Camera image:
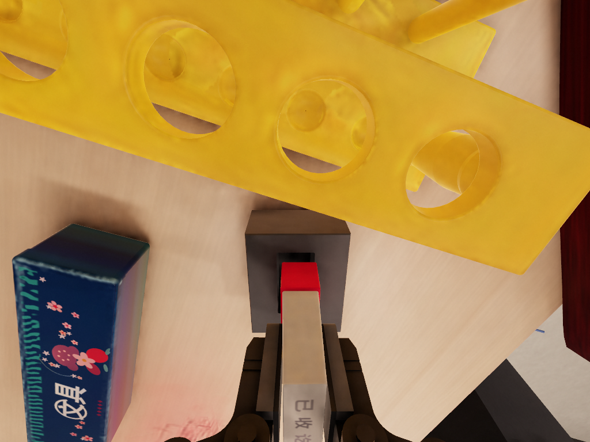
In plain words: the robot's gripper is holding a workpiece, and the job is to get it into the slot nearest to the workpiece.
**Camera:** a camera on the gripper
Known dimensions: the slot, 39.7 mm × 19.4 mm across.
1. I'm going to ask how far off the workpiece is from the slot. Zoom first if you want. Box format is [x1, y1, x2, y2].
[150, 182, 410, 442]
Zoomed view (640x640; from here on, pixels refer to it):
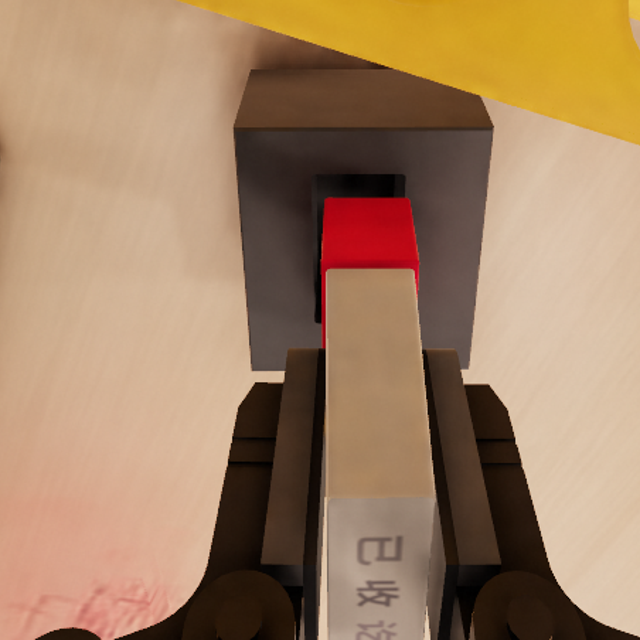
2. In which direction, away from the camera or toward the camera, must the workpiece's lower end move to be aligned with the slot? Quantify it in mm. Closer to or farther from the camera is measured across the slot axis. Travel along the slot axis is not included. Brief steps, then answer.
Leading end at [365, 272], slot at [357, 252]
Gap along the axis ≈ 3.7 mm
Pushed straight in, it lands at [365, 260]
Its miss has a component of 8.4 px away from the camera
Scale that way ≈ 3.72 px/mm
Offset = 8.4 / 3.72 = 2.3 mm
=> 2.3 mm toward
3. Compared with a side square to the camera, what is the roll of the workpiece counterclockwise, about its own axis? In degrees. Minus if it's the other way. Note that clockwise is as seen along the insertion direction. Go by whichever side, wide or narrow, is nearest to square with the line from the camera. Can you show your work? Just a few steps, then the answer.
Across its leading end, its midline runs from [325, 272] to [406, 272]
Square to the camera, that would run from [325, 273] to [406, 270]
So it's rolled about 3° clockwise
=> -3
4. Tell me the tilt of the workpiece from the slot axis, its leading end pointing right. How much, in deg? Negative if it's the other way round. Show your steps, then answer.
Leading end at [365, 272]
50 mm back along its center line: [374, 486]
If it were straight, that would be at [376, 492]
The difference has a component of 2.6 px left
At about 6.77 px/mm, that's 2.6 / 6.77 = 0.4 mm
Its tail end leans asin(0.4 / 50) = 0° that way
=> 0
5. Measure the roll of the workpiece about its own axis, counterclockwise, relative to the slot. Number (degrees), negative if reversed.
0
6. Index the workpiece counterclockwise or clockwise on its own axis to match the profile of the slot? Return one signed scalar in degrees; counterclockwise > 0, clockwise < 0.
0
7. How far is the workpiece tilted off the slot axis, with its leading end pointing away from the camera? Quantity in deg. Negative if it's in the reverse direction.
1
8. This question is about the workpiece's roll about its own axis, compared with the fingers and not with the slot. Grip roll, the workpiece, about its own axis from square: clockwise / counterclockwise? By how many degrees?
1° counterclockwise
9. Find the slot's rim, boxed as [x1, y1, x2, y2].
[311, 174, 405, 323]
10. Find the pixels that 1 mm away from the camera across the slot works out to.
3.7
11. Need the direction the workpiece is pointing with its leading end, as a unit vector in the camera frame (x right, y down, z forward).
[-0.01, -0.40, 0.92]
